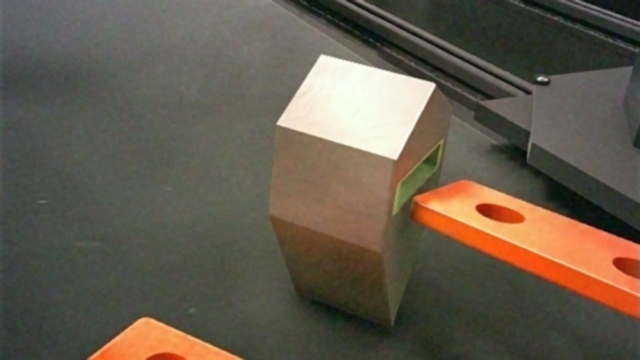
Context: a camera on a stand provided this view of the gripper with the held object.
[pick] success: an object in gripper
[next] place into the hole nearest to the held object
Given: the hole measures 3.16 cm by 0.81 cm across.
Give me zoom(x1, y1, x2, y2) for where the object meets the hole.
zoom(280, 0, 640, 360)
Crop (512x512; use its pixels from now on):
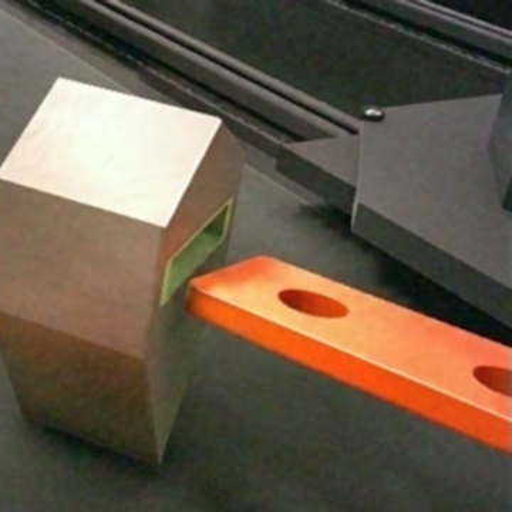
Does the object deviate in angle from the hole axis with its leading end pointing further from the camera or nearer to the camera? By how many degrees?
further, 13°
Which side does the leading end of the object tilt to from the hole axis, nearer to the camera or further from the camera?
further
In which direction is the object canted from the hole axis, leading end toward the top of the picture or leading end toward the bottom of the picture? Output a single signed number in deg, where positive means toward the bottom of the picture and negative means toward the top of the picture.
-4
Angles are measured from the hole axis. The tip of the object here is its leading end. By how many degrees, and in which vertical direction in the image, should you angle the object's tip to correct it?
4° down
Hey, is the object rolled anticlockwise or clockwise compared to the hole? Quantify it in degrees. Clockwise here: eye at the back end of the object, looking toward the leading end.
clockwise, 7°
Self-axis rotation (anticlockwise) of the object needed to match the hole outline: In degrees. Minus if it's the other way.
7
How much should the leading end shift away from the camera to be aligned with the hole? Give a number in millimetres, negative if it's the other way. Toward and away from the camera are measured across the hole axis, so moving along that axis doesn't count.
-1.6
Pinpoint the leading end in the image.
x=221, y=280
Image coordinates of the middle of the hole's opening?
x=198, y=249
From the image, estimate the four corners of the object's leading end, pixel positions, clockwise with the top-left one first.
x=184, y=281, x=261, y=253, x=254, y=280, x=178, y=310
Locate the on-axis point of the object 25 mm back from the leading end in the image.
x=342, y=330
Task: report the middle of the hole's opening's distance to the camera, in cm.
20.8 cm
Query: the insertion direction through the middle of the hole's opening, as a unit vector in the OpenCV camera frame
[-0.89, -0.28, 0.36]
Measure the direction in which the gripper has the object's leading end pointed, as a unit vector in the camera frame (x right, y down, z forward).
[-0.76, -0.33, 0.56]
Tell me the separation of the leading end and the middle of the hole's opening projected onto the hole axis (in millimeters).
5.6 mm
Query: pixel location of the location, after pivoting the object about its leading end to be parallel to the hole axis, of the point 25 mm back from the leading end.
x=352, y=321
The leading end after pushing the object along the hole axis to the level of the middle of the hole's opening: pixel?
x=193, y=272
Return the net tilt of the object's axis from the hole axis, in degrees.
14°
